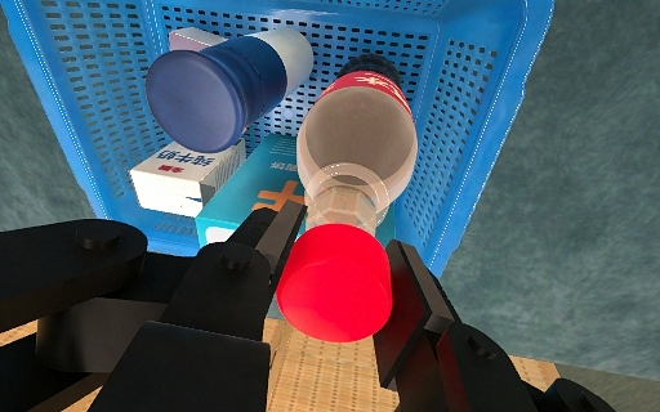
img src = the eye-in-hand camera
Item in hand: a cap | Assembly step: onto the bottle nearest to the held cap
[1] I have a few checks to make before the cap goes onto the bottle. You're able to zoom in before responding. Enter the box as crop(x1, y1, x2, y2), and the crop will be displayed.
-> crop(270, 150, 440, 320)
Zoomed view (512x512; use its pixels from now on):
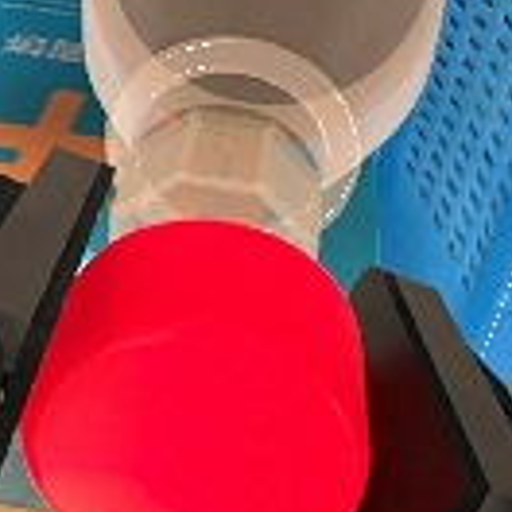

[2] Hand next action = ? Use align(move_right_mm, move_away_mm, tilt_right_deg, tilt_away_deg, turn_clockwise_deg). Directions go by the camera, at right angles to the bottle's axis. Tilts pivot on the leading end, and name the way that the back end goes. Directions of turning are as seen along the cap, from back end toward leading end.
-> align(-1.5, -0.3, -1, 6, 0)
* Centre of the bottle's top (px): (208, 261)
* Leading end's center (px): (208, 340)
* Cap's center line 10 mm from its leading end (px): (197, 411)
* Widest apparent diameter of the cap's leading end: 297 px
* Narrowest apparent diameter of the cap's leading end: 235 px
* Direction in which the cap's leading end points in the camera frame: [0.12, -0.46, 0.88]
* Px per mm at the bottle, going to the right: 9.2
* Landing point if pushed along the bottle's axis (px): (221, 266)
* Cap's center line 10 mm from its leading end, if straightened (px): (194, 419)
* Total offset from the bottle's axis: 1.5 mm
